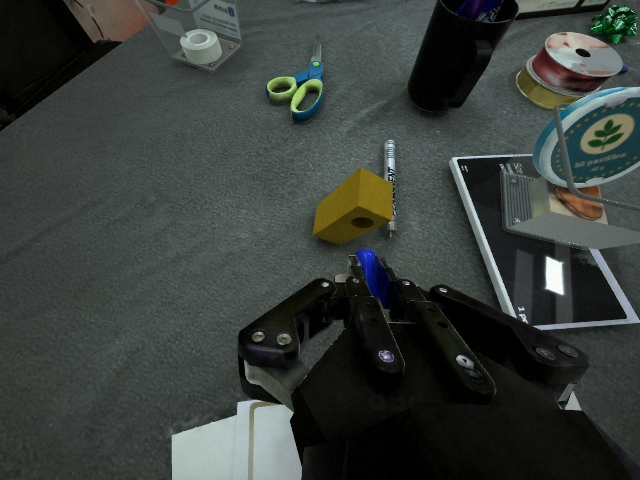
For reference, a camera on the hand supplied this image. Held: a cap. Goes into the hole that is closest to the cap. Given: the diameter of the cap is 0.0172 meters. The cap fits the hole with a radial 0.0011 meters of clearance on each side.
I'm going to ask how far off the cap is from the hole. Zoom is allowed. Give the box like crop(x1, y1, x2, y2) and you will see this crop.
crop(310, 170, 430, 290)
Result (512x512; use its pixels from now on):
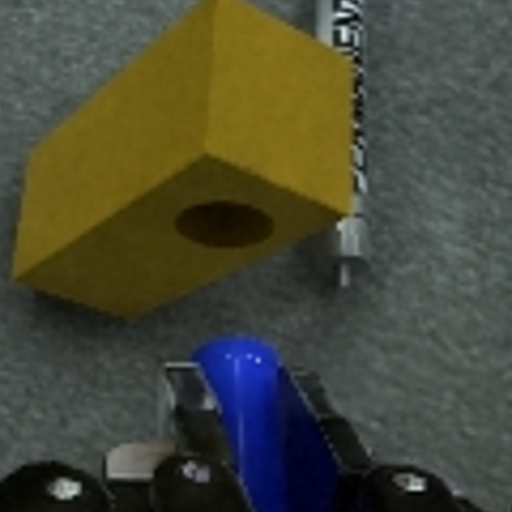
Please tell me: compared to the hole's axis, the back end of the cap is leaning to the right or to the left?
right
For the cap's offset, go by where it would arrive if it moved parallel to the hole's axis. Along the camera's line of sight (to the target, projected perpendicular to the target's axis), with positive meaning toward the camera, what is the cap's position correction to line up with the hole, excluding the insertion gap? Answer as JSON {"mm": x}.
{"mm": 7.1}
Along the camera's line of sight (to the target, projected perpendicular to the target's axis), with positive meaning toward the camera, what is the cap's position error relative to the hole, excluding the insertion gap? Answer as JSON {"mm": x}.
{"mm": -7.1}
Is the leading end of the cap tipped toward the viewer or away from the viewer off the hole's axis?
away
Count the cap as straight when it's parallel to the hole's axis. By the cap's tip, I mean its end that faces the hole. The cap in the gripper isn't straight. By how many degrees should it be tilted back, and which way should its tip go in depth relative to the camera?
10°, tip toward the camera
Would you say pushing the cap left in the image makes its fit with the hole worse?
No
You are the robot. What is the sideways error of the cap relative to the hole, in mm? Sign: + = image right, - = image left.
+3.1 mm
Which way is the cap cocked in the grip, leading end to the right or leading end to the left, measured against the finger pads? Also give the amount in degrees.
0 degrees
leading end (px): (233, 358)
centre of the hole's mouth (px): (224, 226)
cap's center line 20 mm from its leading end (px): (239, 454)
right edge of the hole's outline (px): (274, 228)
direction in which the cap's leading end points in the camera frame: [0.05, -0.83, 0.55]
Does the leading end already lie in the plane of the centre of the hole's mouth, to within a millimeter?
no
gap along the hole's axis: 24.7 mm
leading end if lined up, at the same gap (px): (217, 343)
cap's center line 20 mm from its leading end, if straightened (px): (228, 460)
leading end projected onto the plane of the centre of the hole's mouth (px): (239, 243)
